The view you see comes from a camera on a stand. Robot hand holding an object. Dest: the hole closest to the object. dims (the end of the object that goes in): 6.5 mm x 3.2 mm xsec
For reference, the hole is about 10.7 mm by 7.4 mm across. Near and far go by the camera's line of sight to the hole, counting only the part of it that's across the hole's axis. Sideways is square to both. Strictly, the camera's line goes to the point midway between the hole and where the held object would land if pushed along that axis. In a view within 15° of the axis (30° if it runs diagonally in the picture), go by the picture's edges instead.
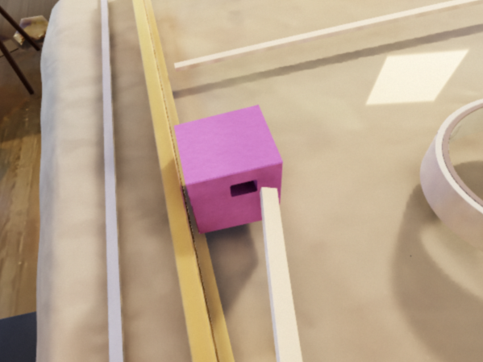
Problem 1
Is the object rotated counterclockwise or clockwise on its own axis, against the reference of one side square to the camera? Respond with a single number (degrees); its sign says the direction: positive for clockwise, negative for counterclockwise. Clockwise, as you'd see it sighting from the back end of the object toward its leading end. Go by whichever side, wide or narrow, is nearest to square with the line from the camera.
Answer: 20

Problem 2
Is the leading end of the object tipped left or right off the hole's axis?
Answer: Right

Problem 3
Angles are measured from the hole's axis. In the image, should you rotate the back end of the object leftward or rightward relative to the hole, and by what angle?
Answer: Rightward, 8°

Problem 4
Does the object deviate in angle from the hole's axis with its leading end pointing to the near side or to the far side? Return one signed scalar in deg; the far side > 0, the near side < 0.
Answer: 10

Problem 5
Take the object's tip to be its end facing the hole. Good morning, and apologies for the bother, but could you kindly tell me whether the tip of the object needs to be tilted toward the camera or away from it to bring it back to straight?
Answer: Toward

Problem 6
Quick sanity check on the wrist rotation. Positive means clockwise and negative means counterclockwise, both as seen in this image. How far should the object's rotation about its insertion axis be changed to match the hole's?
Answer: -14°

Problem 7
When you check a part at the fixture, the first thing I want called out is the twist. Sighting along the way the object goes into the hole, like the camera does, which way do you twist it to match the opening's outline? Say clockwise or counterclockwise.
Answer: counterclockwise

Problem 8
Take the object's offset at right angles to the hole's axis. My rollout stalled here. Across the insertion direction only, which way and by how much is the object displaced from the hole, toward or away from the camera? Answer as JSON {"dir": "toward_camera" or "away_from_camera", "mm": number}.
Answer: {"dir": "toward_camera", "mm": 3}

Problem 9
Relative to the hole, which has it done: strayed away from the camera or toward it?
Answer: toward
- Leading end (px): (268, 190)
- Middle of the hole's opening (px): (243, 188)
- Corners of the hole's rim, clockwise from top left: (229, 185), (257, 179), (257, 191), (231, 197)
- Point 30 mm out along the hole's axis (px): (264, 253)
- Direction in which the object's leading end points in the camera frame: [0.06, -0.73, 0.68]
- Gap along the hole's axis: 7 mm
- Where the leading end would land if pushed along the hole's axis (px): (263, 176)
